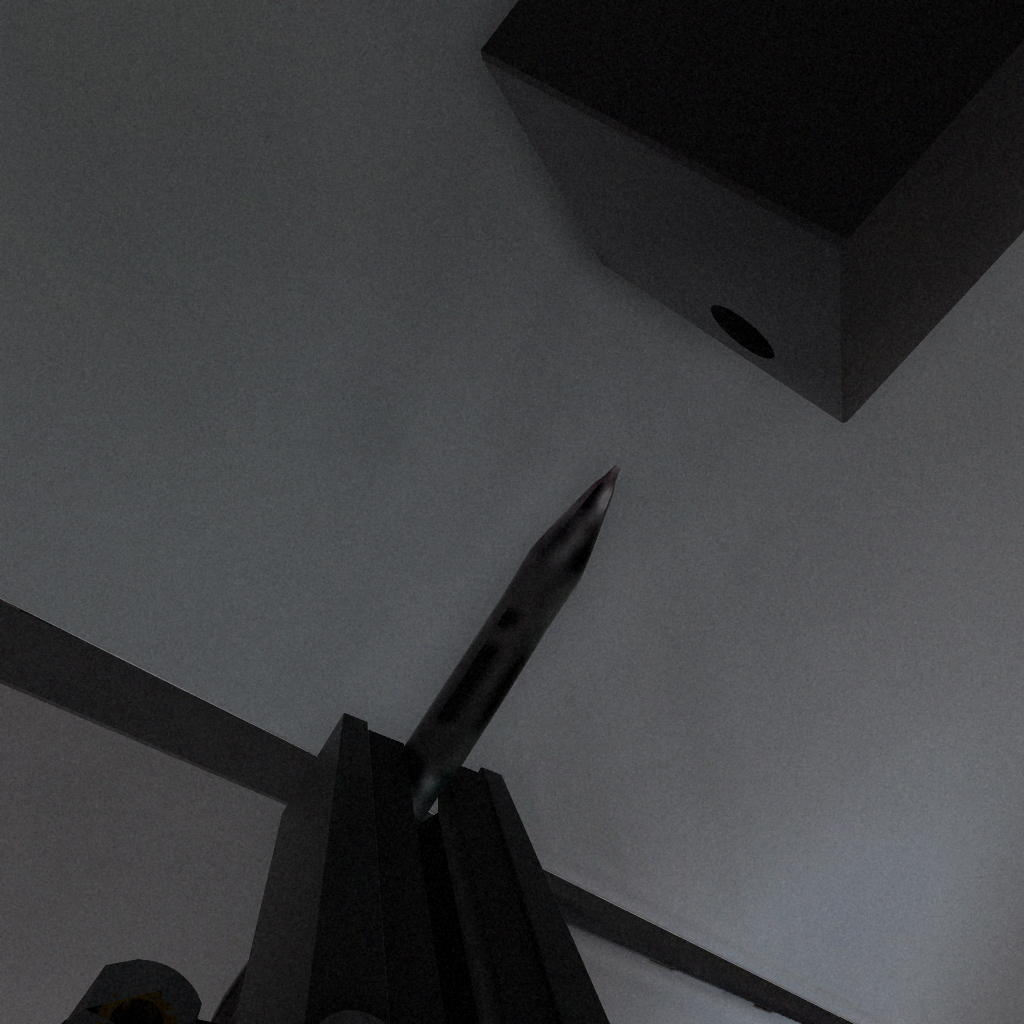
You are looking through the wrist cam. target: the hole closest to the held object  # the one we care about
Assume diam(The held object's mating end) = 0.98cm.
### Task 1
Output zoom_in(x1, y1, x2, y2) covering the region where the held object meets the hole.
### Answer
zoom_in(360, 140, 820, 600)
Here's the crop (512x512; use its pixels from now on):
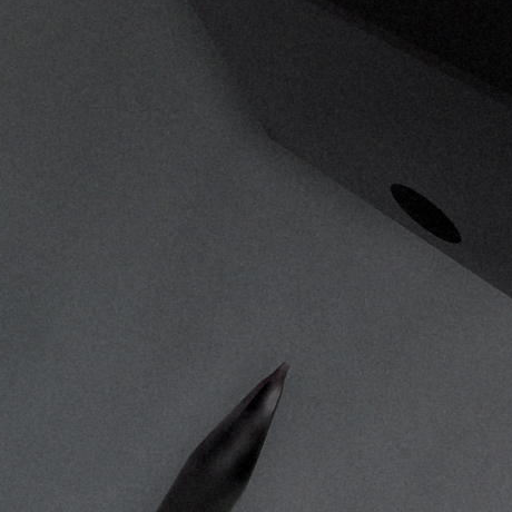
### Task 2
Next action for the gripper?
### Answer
Tilt the held object's rear end 9° to the left, pivoting on its leading end. Move the held object 3.0 mm nearer to the camera. Then push it straight in.
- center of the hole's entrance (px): (425,214)
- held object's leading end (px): (287,363)
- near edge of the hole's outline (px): (434,204)
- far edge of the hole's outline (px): (417,222)
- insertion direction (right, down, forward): [0.65, -0.75, -0.13]
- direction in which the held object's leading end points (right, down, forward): [0.53, -0.84, -0.12]
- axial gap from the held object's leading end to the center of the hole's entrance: 28.0 mm
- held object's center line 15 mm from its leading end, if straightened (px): (220,438)
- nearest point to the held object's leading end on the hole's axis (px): (291,365)
